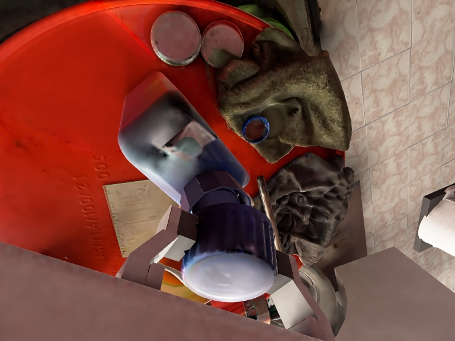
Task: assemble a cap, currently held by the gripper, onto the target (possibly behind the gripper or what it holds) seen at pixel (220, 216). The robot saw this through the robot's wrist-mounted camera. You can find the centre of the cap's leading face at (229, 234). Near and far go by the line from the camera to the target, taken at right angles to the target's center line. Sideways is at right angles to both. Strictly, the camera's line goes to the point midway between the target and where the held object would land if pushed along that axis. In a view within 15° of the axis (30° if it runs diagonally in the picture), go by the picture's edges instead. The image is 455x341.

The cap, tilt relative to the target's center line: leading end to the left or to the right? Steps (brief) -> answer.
Leading end at (229, 234)
20 mm back along its center line: (229, 267)
If it were straight, that would be at (242, 260)
The difference has a component of 15.1 px to the left
At about 2.08 px/mm, that's 15.1 / 2.08 = 7.3 mm
Its tail end leans asin(7.3 / 20) = 21° that way, so its leading end points to the right
Answer: Right
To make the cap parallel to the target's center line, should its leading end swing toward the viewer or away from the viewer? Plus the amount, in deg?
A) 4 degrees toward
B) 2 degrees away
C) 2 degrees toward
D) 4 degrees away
D
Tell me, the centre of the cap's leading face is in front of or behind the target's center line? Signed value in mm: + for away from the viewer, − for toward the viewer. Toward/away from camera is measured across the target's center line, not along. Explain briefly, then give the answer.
Leading end at (229, 234), target at (220, 216)
Gap along the axis ≈ 17.3 mm
Pushed straight on, it lands at (220, 216)
Its miss has a component of 0.1 px toward the viewer
Scale that way ≈ 1.3 px/mm
Offset = 0.1 / 1.3 = 0.1 mm
Answer: -0.1
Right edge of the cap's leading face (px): (272, 225)
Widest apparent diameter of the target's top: 70 px
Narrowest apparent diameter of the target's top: 54 px
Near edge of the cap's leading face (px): (213, 204)
